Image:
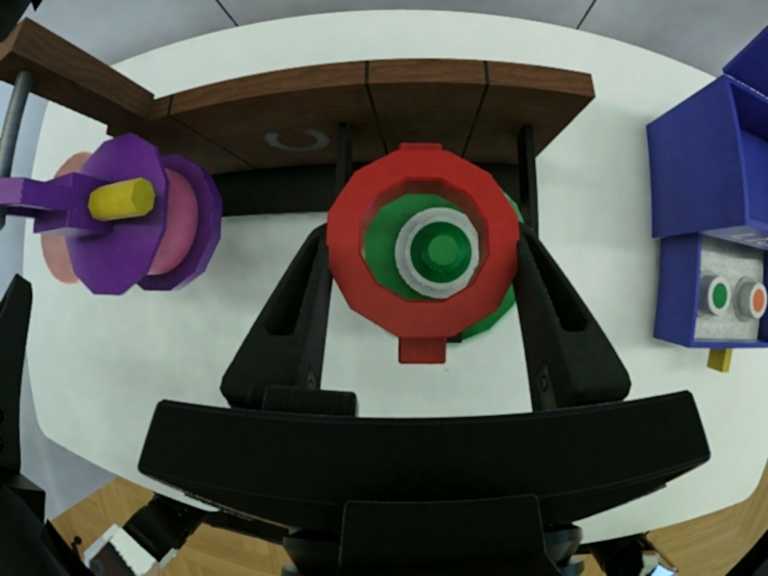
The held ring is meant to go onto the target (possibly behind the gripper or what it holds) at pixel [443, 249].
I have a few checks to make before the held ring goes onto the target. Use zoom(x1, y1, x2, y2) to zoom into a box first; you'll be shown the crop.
zoom(230, 70, 570, 410)
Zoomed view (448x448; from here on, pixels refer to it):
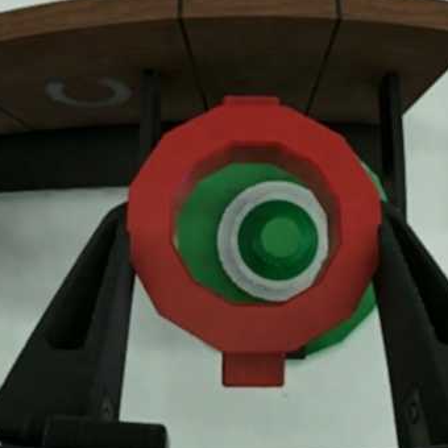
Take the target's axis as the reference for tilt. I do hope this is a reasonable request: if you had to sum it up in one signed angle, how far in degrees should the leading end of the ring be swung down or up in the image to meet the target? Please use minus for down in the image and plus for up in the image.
+10°
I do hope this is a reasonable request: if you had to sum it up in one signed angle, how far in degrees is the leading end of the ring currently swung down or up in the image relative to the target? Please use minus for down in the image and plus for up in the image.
-10°
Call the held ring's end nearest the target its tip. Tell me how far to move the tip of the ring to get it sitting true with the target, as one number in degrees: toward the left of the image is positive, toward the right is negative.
-3°
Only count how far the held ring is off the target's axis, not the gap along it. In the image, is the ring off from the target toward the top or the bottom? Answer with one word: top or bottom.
bottom
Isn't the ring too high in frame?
No
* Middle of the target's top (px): (281, 237)
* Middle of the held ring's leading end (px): (252, 234)
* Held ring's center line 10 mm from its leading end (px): (255, 224)
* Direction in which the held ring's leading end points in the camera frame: [0.04, 0.13, 0.99]
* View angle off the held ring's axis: 15°
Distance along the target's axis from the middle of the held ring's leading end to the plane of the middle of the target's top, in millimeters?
Can't tell exactly when looking along the axis: about 33 to 51 mm. A side view would help.
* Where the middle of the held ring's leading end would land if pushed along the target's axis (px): (252, 242)
